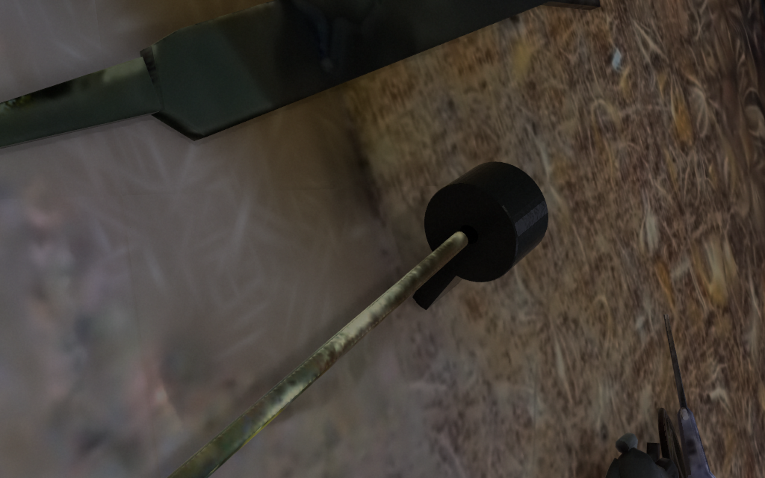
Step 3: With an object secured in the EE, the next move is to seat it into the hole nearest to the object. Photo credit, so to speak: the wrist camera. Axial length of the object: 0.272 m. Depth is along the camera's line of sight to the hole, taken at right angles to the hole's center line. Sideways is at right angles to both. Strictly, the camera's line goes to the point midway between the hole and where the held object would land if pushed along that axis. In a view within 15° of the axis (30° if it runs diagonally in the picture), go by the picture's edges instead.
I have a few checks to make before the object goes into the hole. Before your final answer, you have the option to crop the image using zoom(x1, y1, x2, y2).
zoom(400, 170, 520, 290)
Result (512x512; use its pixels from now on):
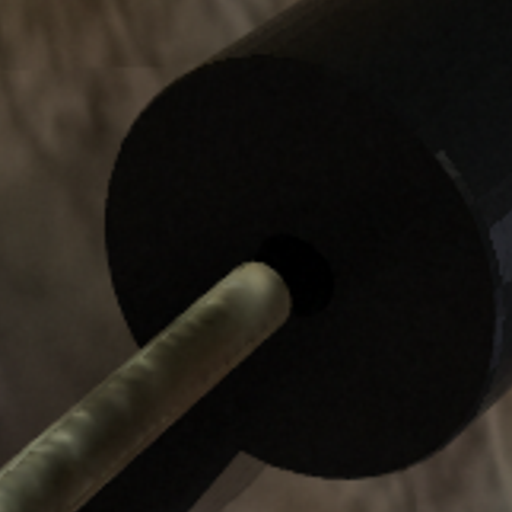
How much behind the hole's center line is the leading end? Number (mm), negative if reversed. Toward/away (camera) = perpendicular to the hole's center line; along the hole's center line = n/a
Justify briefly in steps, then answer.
Leading end at (260, 295), hole at (293, 275)
Gap along the axis ≈ 1.9 mm
Pushed straight in, it lands at (275, 284)
Its miss has a component of 20.1 px away from the viewer
Scale that way ≈ 12.33 px/mm
Offset = 20.1 / 12.33 = 1.6 mm
So: 1.6
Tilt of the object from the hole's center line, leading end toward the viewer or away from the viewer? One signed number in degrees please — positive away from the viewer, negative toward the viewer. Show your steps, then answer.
If it were straight, the object would be seen about 38° from end-on
It's seen about 42° from end-on
Its back end leans 42 - 38 = 4° away from the viewer, so its leading end points toward the viewer
So: -4
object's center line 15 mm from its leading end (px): (130, 395)
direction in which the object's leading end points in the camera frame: [0.60, -0.40, 0.69]
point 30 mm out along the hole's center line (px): (40, 467)
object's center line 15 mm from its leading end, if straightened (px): (138, 387)
